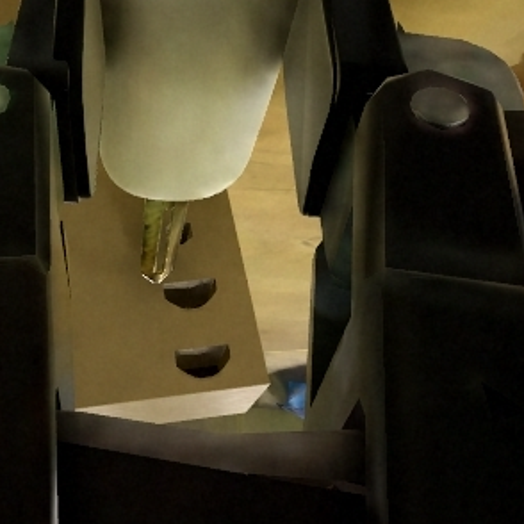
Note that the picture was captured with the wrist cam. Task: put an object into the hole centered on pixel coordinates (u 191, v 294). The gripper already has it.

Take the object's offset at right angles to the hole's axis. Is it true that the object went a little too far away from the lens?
Yes
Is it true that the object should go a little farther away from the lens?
No
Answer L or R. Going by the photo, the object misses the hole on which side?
L
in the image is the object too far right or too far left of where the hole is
too far left
